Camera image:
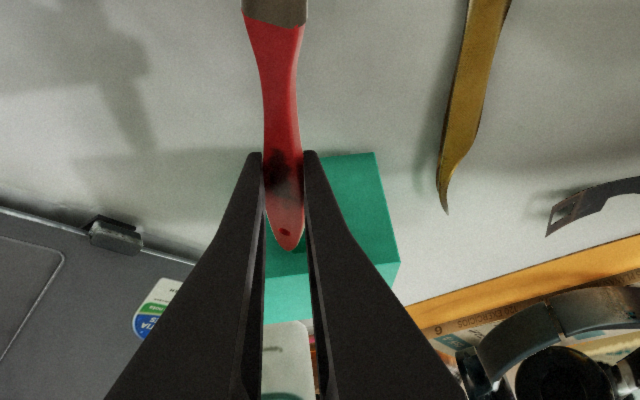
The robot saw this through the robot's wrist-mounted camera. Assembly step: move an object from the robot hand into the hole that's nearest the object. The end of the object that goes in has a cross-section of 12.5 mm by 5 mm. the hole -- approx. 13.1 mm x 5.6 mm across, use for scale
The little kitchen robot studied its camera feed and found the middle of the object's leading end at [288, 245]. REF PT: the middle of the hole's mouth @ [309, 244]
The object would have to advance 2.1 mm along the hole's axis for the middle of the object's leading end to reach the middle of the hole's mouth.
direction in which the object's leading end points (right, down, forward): [-0.02, 0.51, 0.86]
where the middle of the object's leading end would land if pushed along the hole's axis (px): [289, 248]
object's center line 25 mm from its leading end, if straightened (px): [285, 209]

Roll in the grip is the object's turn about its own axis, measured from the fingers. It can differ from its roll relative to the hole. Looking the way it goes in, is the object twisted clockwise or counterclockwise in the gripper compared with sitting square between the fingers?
It's twisted clockwise in the gripper.

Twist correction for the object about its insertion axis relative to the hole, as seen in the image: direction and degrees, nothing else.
counterclockwise 29°

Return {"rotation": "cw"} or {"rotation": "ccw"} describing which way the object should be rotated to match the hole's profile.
{"rotation": "ccw"}

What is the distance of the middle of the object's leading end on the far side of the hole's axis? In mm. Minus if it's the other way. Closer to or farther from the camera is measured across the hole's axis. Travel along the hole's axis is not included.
-1

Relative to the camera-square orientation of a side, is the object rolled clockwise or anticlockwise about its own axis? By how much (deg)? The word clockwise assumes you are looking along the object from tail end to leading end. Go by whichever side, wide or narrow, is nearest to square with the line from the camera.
26° clockwise

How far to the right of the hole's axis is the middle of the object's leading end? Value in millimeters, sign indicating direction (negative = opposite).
-7

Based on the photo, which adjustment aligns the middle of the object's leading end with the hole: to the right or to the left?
right

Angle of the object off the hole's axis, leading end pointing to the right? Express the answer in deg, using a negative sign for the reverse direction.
-1

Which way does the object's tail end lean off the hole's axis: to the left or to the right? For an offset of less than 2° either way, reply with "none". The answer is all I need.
none
